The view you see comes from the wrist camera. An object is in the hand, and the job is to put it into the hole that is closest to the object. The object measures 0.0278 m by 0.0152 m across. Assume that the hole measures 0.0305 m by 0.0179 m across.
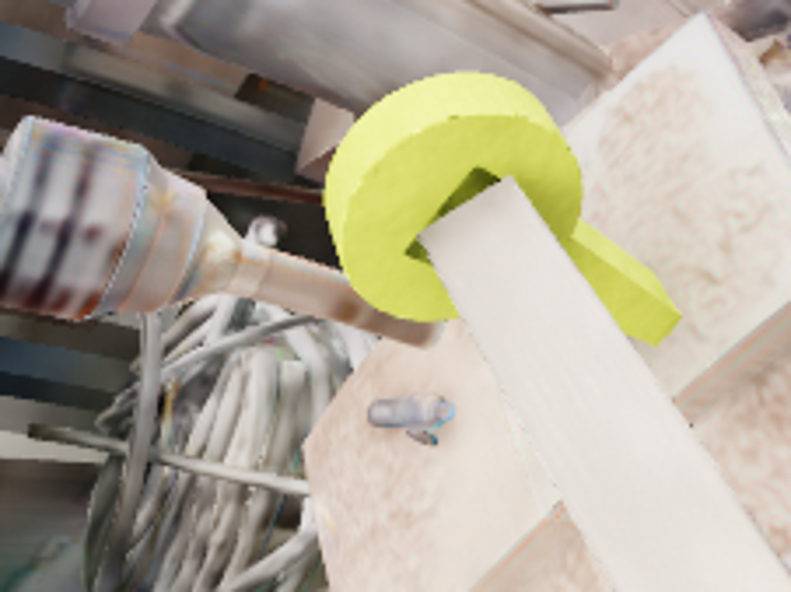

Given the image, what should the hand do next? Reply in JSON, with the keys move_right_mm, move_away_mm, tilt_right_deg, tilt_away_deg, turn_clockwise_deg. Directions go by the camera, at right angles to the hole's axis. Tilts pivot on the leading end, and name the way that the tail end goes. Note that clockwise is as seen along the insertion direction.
{"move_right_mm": -2.5, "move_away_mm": 0.7, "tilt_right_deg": -3, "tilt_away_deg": 3, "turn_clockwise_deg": -24}

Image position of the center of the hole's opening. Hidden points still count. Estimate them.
(463, 222)

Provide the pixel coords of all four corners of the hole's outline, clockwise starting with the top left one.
(476, 164), (525, 192), (452, 276), (402, 253)

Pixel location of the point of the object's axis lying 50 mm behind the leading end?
(534, 318)

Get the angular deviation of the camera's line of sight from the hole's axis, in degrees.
35°

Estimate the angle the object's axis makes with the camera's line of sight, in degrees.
33°

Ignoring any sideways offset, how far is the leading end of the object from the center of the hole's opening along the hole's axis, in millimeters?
3.8 mm

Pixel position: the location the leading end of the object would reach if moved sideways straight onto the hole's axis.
(467, 229)

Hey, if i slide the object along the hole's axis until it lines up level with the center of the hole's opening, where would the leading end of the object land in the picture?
(471, 216)
